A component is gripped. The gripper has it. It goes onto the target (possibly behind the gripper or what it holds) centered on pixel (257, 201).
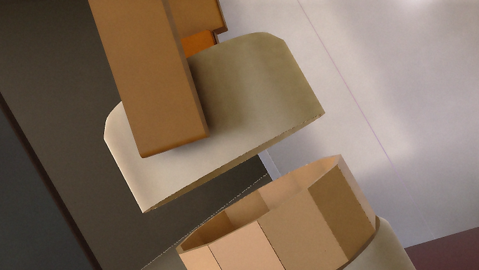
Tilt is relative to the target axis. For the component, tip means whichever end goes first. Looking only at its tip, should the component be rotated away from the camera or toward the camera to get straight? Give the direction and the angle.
Away from the camera, 4°
